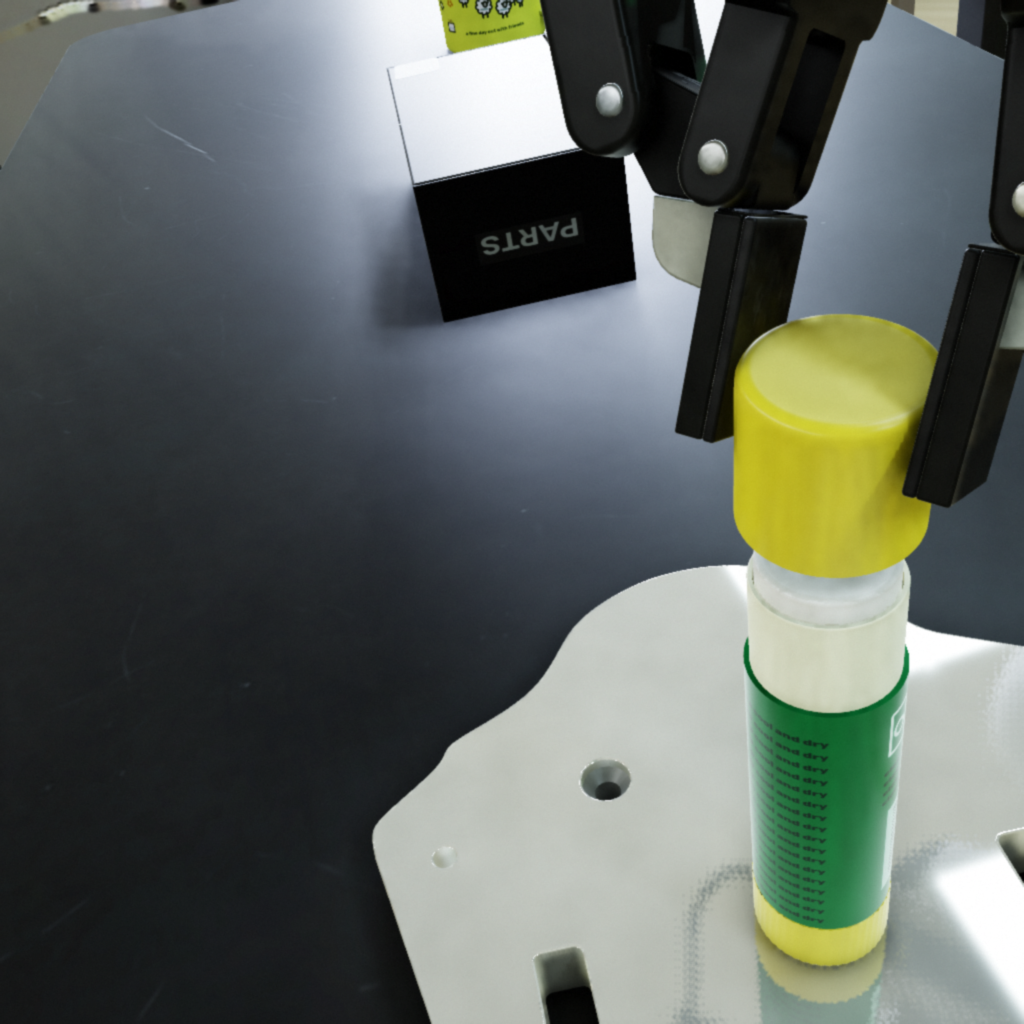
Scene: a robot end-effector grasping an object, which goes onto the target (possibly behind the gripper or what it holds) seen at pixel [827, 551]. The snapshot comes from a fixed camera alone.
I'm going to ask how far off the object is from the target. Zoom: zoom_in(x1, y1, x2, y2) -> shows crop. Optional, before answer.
zoom_in(670, 310, 1010, 650)
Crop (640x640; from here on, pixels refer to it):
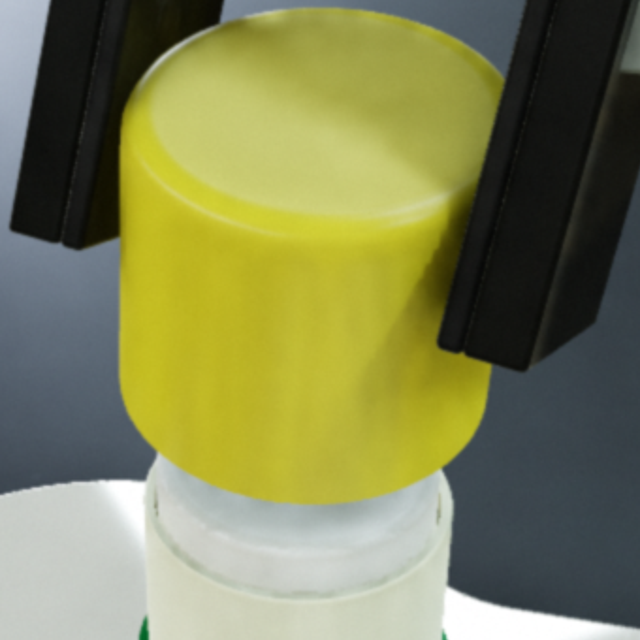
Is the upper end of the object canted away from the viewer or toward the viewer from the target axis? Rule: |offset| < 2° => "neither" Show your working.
Leading end at [299, 377]
20 mm back along its center line: [312, 201]
If it were straight, that would be at [303, 190]
The difference has a component of 10.4 px toward the viewer
At about 6.92 px/mm, that's 10.4 / 6.92 = 1.5 mm
Its upper end leans asin(1.5 / 20) = 4° that way, so its leading end points away from the viewer
So: Toward
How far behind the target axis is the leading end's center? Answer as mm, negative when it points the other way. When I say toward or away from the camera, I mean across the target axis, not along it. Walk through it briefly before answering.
Leading end at [299, 377], target at [295, 454]
Gap along the axis ≈ 7.1 mm
Pushed straight on, it lands at [298, 437]
Its miss has a component of 17.2 px away from the viewer
Scale that way ≈ 7.3 px/mm
Offset = 17.2 / 7.3 = 2.4 mm
So: 2.4
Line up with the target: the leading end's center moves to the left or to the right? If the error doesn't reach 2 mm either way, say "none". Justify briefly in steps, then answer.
Leading end at [299, 377], target at [295, 454]
Gap along the axis ≈ 7.1 mm
Pushed straight on, it lands at [298, 437]
Its miss has a component of 2.2 px to the right
Scale that way ≈ 11.53 px/mm
Offset = 2.2 / 11.53 = 0.2 mm
So: none
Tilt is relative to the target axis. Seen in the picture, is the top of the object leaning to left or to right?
right
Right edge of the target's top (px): [441, 458]
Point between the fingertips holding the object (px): [288, 307]
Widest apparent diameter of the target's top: 285 px
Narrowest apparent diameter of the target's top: 180 px
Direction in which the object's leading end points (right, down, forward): [0.14, 0.72, 0.68]
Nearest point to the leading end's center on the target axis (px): [296, 394]
